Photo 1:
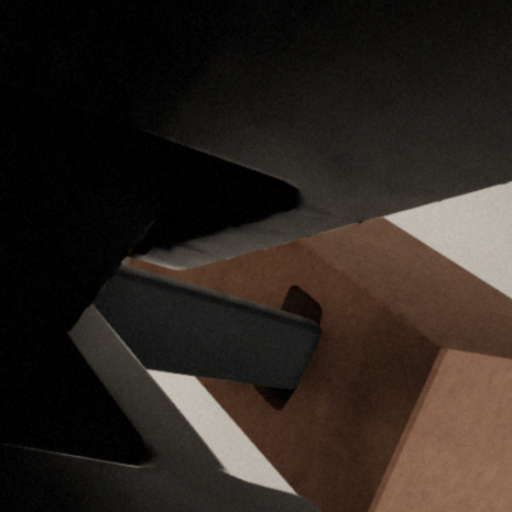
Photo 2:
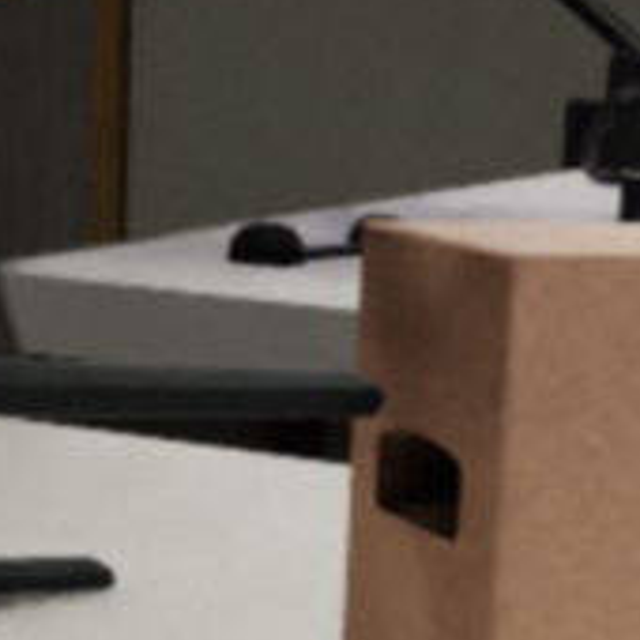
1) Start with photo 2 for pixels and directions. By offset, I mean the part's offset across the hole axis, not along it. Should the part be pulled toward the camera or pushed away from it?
pulled
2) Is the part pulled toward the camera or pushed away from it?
pushed
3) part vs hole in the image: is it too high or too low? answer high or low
high
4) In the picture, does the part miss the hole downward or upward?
It misses upward in the picture.
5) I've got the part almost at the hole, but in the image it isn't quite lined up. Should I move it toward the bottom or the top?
bottom
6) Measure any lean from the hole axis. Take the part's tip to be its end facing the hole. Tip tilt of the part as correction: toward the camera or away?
As correction, the tip should be tilted 3° away from the camera.
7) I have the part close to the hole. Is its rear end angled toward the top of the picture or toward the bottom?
Top
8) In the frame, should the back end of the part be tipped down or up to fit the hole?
down
